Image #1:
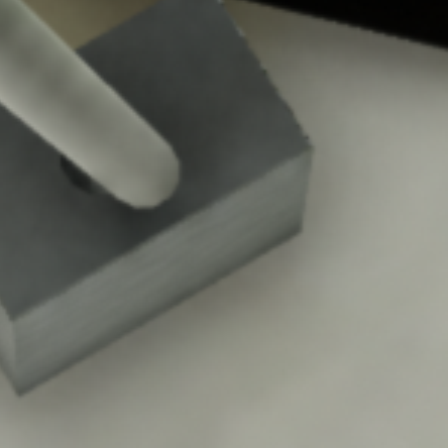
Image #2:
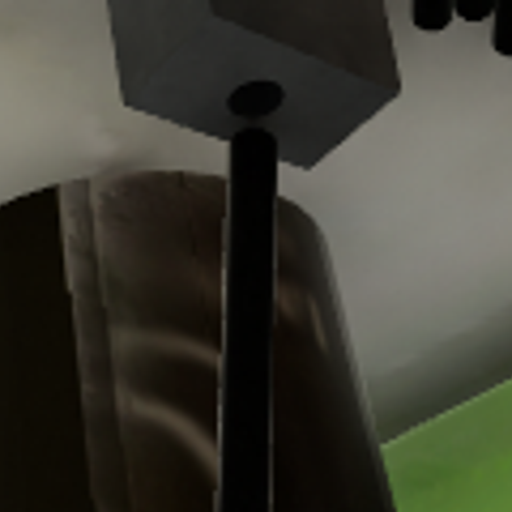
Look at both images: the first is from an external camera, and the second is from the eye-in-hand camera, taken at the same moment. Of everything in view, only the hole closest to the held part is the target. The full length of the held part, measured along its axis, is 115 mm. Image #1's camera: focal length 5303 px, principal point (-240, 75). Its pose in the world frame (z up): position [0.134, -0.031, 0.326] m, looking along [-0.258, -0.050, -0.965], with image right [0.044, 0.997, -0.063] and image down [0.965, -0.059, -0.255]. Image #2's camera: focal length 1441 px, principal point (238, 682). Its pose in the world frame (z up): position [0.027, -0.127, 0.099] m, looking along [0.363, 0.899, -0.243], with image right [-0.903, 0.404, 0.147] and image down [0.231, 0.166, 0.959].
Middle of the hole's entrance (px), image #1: (101, 155)
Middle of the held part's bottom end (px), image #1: (143, 171)
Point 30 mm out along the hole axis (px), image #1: (100, 19)
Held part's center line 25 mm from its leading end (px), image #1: (91, 124)
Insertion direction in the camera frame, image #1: [0.06, 0.26, 0.96]
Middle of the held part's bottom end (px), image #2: (252, 145)
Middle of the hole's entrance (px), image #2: (256, 99)
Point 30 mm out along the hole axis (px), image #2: (313, 427)
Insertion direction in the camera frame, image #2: [-0.15, -0.96, 0.24]
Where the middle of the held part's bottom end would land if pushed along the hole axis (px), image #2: (248, 121)
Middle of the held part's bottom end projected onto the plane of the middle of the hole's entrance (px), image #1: (143, 181)
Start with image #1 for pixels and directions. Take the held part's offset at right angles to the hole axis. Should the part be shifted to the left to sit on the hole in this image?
Yes
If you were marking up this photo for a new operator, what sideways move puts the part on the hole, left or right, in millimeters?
Left, 2.4 mm
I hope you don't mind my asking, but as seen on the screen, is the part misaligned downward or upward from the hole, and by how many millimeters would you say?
Downward, 1.6 mm
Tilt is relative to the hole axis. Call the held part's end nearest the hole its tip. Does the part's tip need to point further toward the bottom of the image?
Yes
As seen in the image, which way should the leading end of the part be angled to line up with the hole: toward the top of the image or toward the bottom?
bottom
